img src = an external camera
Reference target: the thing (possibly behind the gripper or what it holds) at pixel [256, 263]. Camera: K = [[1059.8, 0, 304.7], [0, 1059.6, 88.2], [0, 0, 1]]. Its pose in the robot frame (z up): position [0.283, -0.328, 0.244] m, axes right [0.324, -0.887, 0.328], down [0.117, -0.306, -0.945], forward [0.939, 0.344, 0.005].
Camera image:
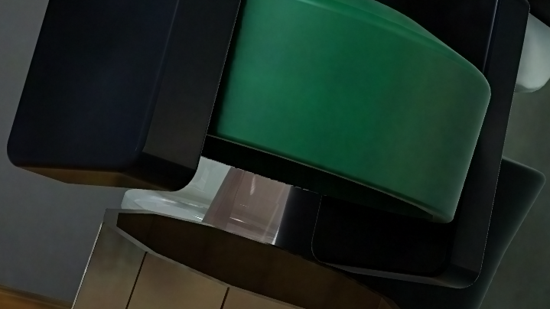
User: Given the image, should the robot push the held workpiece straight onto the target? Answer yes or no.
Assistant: No. Swing the held workpiece's top 8° to the near side, pivoting on its leading end. Shift the held workpiece 1.8 mm right and 0.9 mm to the near side. Then slide it straight on.

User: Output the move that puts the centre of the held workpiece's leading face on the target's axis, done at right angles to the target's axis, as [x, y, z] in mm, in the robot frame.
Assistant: [-0.2, -2.0, 0.0]

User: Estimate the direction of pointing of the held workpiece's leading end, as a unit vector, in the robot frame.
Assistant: [-0.12, -0.08, -0.99]

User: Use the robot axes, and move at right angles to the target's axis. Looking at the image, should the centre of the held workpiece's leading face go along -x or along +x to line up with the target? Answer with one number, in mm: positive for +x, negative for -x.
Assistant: -0.2
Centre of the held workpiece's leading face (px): [271, 168]
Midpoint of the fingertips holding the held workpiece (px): [257, 243]
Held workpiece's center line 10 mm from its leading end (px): [298, 82]
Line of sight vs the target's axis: 81°
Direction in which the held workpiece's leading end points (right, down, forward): [-0.30, 0.94, -0.15]
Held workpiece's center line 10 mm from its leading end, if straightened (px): [301, 82]
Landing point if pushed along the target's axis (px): [240, 256]
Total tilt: 8°
